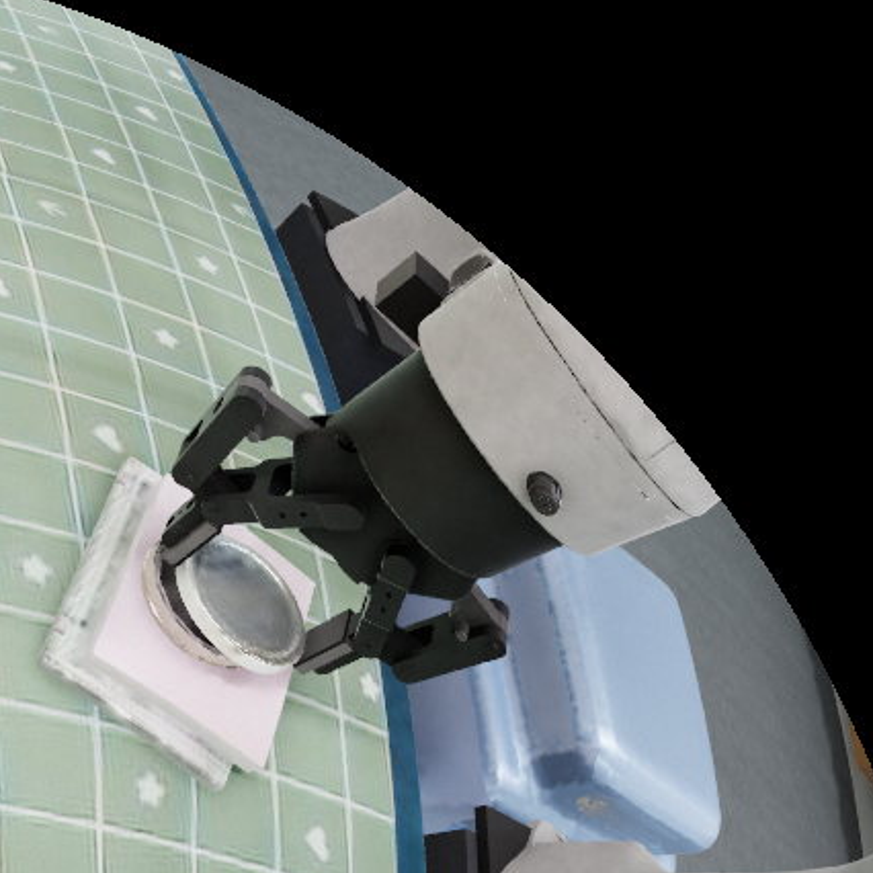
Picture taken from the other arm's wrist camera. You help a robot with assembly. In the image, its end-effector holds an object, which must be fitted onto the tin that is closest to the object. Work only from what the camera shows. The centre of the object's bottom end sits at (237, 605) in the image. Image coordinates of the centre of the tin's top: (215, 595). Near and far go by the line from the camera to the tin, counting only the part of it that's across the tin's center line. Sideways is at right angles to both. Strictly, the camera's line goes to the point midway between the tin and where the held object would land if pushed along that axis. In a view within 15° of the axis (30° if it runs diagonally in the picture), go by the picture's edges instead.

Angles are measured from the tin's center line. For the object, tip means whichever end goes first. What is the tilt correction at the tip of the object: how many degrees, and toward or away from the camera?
6° away from the camera
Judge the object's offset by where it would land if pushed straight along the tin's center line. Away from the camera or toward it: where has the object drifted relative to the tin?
Away from it
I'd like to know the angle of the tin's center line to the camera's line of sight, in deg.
45
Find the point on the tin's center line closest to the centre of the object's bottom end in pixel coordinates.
(220, 591)
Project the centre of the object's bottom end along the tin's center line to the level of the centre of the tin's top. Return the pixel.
(232, 609)
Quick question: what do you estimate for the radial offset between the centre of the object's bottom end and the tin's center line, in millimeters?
9.7
